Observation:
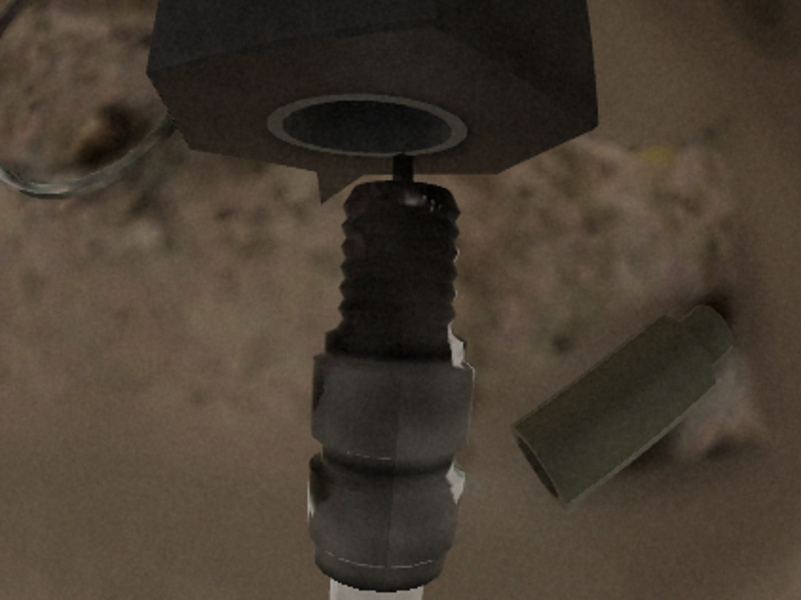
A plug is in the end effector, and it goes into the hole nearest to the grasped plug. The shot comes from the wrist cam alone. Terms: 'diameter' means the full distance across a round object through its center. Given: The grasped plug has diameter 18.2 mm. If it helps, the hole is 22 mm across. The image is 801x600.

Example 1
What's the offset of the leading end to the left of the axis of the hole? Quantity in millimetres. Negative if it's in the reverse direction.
-5
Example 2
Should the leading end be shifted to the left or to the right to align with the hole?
Left
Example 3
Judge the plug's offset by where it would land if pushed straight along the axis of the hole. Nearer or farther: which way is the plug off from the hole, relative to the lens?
Nearer
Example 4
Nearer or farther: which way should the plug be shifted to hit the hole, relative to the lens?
Farther
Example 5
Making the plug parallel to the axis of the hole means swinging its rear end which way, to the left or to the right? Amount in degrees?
0°
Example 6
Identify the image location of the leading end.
(403, 152)
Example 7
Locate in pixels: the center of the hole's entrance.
(366, 130)
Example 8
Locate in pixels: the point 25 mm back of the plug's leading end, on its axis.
(393, 371)
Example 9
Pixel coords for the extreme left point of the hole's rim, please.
(282, 129)
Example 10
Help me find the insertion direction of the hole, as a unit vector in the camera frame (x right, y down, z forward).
[0.05, -0.99, -0.09]
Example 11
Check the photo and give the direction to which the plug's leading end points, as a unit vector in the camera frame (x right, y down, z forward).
[0.05, -0.99, -0.10]
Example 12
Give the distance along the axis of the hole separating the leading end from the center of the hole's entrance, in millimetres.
5
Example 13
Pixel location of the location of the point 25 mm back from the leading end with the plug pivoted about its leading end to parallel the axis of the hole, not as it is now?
(393, 372)
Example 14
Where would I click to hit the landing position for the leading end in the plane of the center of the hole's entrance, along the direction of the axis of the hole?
(404, 111)
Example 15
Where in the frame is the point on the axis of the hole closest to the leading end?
(365, 167)
